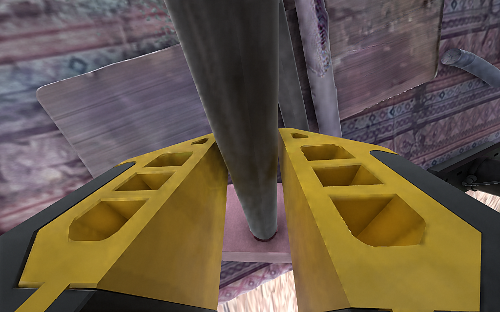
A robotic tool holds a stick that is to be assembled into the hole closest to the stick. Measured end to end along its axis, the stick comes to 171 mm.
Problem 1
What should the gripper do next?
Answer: Swing the stick's tail end 3° away from the camera, pivoting on its leading end. Shift the stick 2 mm away from the camera. Then slide it straight in.
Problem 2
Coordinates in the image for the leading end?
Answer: (263, 224)
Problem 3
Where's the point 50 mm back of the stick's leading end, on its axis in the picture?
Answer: (258, 196)
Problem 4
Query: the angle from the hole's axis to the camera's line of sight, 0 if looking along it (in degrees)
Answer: 20°
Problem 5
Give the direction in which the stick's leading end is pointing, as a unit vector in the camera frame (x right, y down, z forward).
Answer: [0.12, 0.63, 0.77]
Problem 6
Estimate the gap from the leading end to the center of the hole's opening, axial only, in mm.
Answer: 9 mm
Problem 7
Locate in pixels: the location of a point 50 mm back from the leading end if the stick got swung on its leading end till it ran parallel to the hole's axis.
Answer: (255, 192)
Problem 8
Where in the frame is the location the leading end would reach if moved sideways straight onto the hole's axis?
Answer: (262, 222)
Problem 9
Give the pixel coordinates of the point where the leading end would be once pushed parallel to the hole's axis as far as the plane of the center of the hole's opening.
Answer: (264, 229)
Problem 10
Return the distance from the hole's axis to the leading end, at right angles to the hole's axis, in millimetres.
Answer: 2 mm
